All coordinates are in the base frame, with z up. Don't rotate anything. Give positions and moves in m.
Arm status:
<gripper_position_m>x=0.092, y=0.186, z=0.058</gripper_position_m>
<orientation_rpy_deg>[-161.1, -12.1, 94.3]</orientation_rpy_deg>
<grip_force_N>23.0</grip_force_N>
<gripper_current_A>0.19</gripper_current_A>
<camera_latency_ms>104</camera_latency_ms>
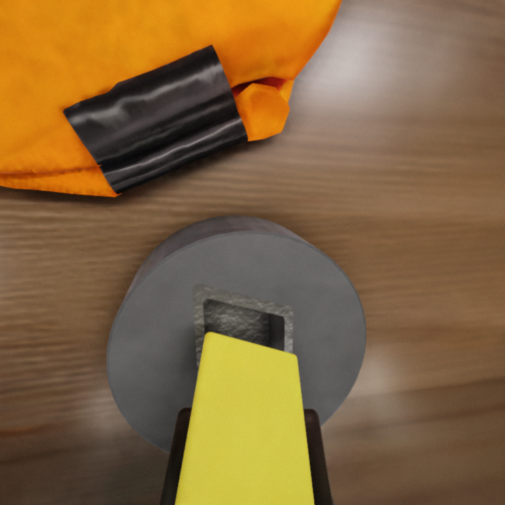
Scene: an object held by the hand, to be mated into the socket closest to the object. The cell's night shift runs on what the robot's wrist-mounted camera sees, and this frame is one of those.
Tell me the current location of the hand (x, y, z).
x=0.092, y=0.186, z=0.058
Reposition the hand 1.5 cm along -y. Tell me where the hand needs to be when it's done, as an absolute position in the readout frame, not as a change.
x=0.092, y=0.171, z=0.058
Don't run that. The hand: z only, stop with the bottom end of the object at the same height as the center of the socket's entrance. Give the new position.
x=0.092, y=0.186, z=0.045
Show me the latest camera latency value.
104 ms
